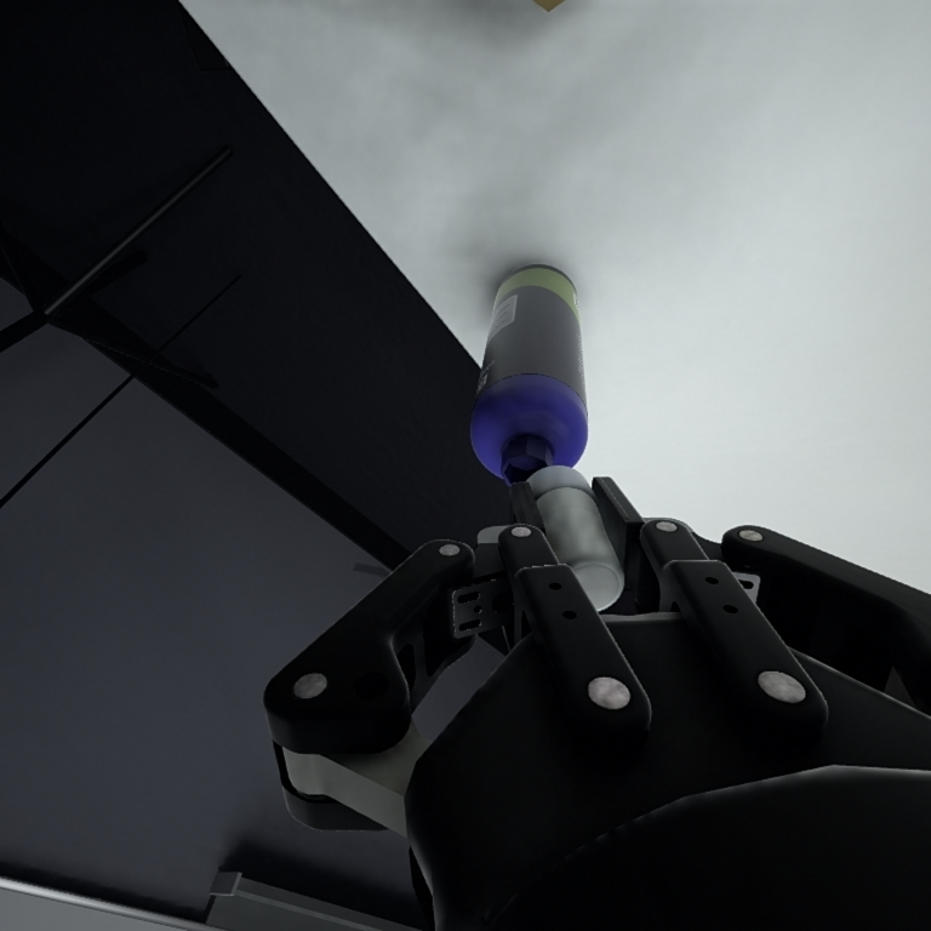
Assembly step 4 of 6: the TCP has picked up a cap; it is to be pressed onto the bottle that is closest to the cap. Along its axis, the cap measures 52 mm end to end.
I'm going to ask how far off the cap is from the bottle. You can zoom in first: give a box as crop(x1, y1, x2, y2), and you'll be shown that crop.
crop(370, 400, 670, 700)
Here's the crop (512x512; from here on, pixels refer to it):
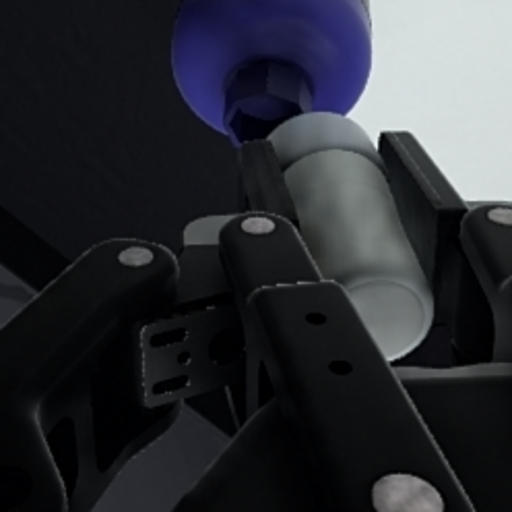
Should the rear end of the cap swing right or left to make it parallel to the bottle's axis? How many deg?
left, 10°
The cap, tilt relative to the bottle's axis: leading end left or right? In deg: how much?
left, 10°
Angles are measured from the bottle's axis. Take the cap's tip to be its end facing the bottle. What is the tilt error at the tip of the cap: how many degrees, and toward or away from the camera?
18° away from the camera
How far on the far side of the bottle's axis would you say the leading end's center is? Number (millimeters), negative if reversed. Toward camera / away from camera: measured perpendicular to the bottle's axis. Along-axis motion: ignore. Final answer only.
-3
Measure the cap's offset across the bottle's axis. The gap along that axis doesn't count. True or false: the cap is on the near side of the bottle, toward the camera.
True
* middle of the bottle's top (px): x=266, y=125
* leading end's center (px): x=315, y=165
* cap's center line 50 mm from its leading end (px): x=373, y=315
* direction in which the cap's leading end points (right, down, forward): [-0.02, -0.41, 0.91]
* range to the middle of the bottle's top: 19.5 cm
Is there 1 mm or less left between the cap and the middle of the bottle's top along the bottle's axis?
no
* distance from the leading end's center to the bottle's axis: 11 mm
